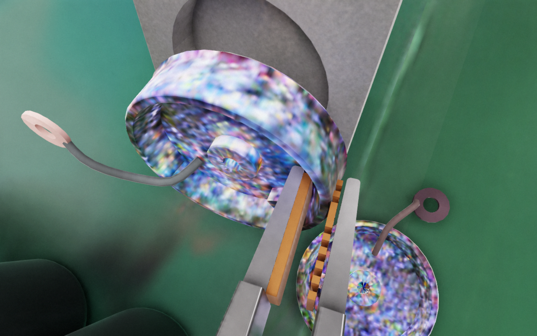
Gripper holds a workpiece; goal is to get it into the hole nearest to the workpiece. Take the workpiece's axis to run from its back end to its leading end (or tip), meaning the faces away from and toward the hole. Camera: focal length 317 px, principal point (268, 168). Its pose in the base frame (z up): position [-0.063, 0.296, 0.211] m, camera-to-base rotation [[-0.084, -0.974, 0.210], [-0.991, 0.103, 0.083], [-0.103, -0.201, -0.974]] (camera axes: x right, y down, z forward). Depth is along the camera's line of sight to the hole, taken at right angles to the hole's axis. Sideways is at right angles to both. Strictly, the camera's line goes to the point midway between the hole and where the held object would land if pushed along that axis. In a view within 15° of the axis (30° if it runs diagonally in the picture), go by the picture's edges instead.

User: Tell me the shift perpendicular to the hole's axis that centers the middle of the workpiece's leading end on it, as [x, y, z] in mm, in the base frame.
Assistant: [6.0, 18.6, -8.6]

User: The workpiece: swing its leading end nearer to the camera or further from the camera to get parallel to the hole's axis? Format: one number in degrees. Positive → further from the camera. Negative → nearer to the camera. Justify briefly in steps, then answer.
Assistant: If it were straight, the workpiece would be seen about 54° from end-on
It's seen about 56° from end-on
Its back end leans 56 - 54 = 2° further from the camera, so its leading end points nearer to the camera
Answer: +2

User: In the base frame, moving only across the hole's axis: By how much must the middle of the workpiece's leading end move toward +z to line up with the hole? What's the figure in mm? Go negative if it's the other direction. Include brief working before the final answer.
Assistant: Move to the right ≈ -13.7 mm, along [-0.60, -0.71, -0.37]
Move further from the camera ≈ 16.4 mm, along [-0.14, 0.54, -0.83]
z: -13.7 × -0.37 + 16.4 × -0.83 = -8.5 mm
Answer: -8.5

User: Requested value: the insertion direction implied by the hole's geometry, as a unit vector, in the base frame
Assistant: [0.79, -0.45, -0.42]

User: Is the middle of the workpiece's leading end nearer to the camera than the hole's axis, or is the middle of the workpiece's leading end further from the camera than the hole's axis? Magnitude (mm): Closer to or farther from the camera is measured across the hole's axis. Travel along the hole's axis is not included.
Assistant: 16.4 mm nearer

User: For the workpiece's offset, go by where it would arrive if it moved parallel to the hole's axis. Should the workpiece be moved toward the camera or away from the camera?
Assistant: away from the camera

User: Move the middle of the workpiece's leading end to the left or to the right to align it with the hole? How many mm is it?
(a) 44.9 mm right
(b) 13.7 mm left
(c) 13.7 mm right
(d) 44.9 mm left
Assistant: b

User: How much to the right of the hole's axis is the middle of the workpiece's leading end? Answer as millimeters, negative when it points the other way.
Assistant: +13.7
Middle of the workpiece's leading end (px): (247, 134)
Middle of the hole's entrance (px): (246, 79)
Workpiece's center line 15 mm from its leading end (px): (230, 166)
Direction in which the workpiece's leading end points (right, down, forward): [0.36, -0.78, 0.50]
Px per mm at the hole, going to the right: 2.2
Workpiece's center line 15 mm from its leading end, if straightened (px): (227, 164)
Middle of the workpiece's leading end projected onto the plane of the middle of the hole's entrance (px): (286, 77)
